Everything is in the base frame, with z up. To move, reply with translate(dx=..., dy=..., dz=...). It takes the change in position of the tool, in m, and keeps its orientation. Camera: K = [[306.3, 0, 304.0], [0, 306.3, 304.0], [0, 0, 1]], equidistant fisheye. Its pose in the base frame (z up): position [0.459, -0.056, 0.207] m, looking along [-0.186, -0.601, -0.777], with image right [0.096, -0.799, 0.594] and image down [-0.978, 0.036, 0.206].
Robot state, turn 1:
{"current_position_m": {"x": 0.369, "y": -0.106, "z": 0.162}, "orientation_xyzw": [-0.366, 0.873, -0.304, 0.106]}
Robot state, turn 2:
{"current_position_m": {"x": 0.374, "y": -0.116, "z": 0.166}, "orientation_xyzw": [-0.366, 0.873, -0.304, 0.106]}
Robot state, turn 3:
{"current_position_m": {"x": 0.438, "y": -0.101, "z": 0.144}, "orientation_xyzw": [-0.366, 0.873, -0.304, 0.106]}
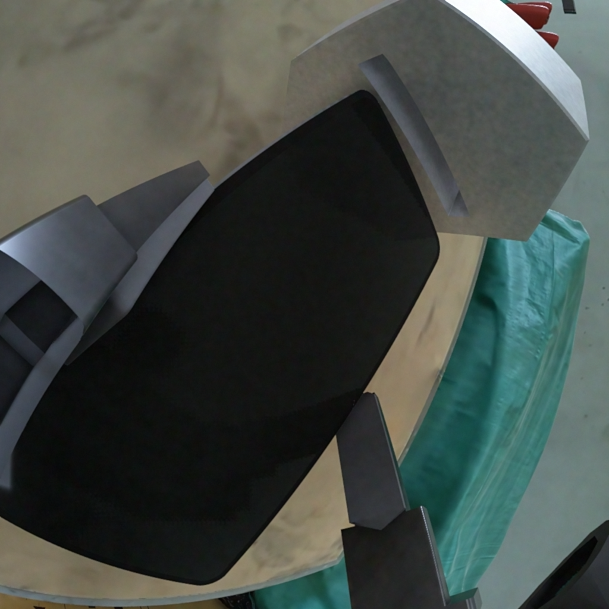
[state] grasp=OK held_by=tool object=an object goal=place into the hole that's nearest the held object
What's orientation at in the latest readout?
[-0.366, 0.873, -0.304, 0.106]
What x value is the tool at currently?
0.438
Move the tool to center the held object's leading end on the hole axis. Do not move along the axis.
translate(dx=0.004, dy=0.006, dz=0.010)
